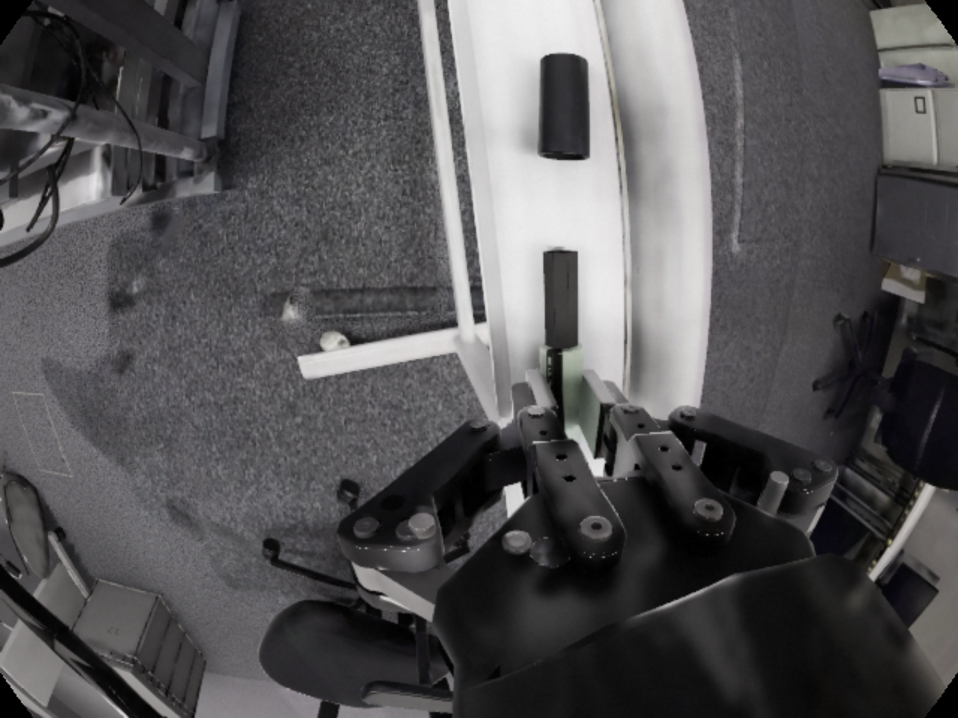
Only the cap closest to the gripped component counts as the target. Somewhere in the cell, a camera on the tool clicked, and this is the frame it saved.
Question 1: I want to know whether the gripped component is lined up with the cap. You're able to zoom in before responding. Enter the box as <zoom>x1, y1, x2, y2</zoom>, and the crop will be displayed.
<zoom>400, 100, 670, 370</zoom>
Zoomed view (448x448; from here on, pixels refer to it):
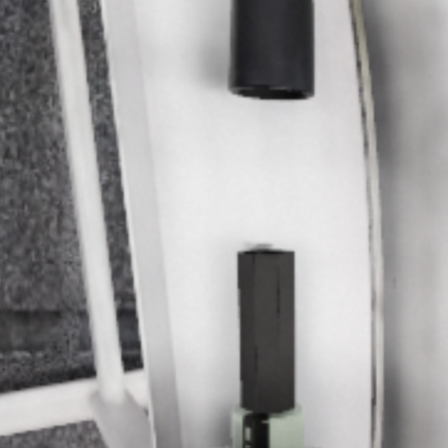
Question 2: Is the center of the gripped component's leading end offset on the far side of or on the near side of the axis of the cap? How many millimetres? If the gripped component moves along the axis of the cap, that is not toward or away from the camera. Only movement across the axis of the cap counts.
Hard to tell from this view: probably between 4.0 mm to the near side and 11.0 mm to the far side. I'd look again from closer, or from another side.
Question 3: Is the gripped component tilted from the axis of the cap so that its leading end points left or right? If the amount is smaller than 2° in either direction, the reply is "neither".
left
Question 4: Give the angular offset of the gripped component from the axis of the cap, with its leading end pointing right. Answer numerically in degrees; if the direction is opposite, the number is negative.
-4.8
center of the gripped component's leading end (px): (265, 251)
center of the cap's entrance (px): (271, 94)
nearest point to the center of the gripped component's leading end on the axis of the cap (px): (265, 252)
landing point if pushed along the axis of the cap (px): (270, 95)
